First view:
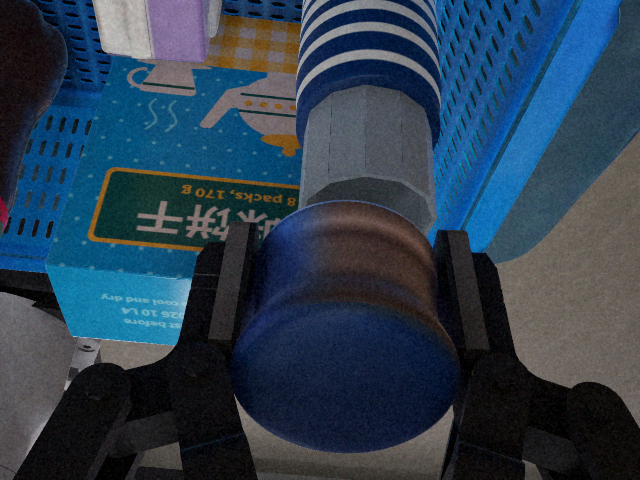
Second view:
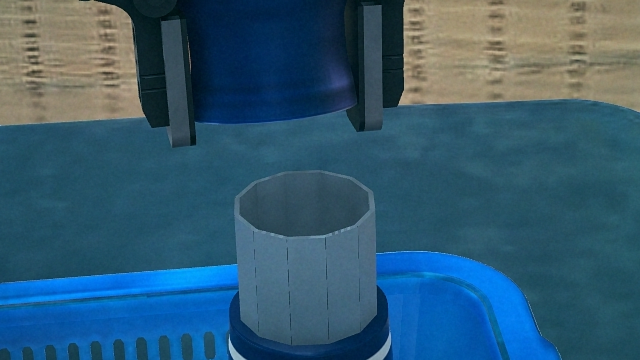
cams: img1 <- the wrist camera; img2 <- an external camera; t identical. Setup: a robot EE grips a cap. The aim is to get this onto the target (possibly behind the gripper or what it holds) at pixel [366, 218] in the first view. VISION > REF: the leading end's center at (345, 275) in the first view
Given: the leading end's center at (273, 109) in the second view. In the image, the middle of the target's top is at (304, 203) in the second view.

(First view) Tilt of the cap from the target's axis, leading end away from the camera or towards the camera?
Away
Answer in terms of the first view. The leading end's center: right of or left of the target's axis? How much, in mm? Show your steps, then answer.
Leading end at (345, 275), target at (366, 218)
Gap along the axis ≈ 25.7 mm
Pushed straight on, it lands at (348, 197)
Its miss has a component of 19.3 px left
Scale that way ≈ 3.49 px/mm
Offset = 19.3 / 3.49 = 5.5 mm
Answer: Left, 5.5 mm
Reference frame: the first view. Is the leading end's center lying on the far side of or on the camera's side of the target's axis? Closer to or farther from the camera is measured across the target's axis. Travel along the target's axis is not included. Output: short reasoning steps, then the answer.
The first view: leading end at (345, 275), target at (366, 218)
The second view: leading end at (273, 109), target at (304, 203)
Let g be the gap along the axis, d the offset away from the first view's camera, and s the offset to the right in the first view
s ≈ -5.5 mm
In the first view it looks 14.7 mm out along the axis: 0.8 g + 0.6 d + 0.01 s = 14.7
In the second view it looks 26.5 mm out along the axis: 0.87 g - 0.47 d + 0.11 s = 26.5
Solving: g = 25.8 mm, d = -9.9 mm
Answer: Camera's side
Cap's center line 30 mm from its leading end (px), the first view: (344, 362)
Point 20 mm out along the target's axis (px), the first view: (366, 276)
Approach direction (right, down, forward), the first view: [0.05, -0.82, 0.57]
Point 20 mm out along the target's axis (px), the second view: (302, 140)
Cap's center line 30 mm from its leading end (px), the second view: (263, 2)
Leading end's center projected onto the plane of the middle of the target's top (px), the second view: (277, 190)
